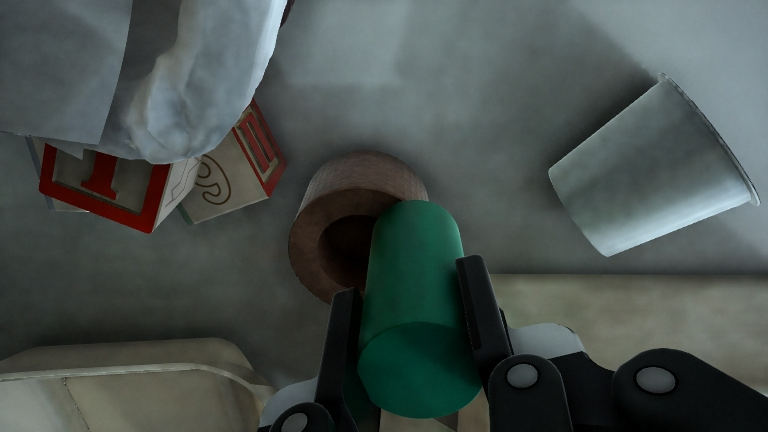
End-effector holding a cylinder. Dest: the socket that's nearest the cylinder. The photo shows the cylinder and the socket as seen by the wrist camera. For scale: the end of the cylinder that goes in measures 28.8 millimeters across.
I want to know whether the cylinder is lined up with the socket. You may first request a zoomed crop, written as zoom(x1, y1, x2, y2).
zoom(260, 92, 600, 432)
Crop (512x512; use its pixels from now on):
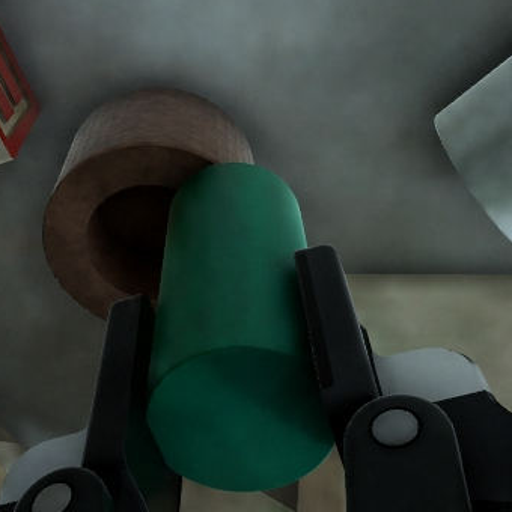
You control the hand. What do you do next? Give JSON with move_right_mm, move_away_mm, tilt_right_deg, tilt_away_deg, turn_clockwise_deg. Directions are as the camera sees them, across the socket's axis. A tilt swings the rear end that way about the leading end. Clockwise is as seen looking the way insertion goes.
{"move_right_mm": -17.9, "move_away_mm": 7.0, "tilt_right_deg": 0, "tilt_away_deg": 0, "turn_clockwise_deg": 0}
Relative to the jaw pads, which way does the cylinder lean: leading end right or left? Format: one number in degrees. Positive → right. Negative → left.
+0.5
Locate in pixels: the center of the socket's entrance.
(152, 244)
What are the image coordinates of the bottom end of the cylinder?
(234, 220)
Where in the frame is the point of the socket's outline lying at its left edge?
(84, 242)
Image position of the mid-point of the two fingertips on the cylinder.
(235, 314)
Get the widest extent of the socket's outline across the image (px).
135 px
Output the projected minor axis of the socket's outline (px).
113 px
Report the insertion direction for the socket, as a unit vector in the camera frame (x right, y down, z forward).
[0.02, -0.46, 0.89]
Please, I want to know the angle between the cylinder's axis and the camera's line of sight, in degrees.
29.8°
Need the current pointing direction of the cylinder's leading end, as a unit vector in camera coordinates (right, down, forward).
[0.03, -0.46, 0.89]
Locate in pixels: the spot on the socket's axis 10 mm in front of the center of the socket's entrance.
(149, 269)
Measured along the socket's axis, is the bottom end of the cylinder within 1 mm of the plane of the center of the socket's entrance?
yes
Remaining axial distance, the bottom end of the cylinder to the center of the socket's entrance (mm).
0.4 mm
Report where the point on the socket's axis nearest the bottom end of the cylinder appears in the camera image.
(152, 245)
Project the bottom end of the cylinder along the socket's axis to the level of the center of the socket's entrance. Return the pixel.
(234, 219)
